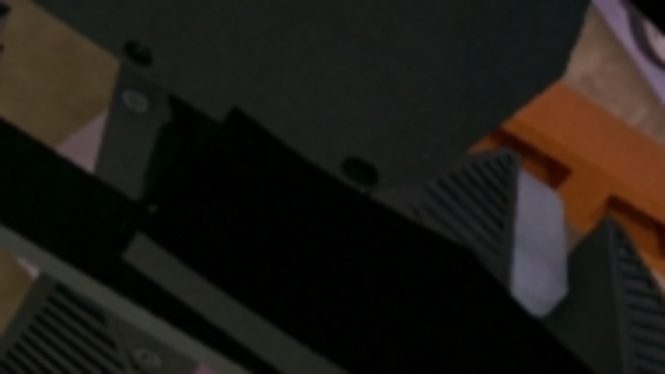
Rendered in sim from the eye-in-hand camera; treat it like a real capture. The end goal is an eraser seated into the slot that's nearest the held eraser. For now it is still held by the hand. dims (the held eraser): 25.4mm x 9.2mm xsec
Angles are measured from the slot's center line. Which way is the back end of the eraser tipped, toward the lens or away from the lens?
Toward the lens

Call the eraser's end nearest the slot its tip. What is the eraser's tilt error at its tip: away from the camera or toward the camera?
The tip is off by 7° away from the camera.

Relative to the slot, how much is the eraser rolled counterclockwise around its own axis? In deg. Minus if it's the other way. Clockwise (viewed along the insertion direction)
-2
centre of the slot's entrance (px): [520, 160]
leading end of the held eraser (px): [512, 181]
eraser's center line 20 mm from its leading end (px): [513, 225]
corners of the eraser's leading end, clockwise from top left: [485, 142], [561, 193], [537, 218], [462, 169]
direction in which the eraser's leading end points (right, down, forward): [-0.07, -0.48, 0.87]
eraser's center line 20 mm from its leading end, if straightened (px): [513, 233]
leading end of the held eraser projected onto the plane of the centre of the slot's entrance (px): [511, 159]
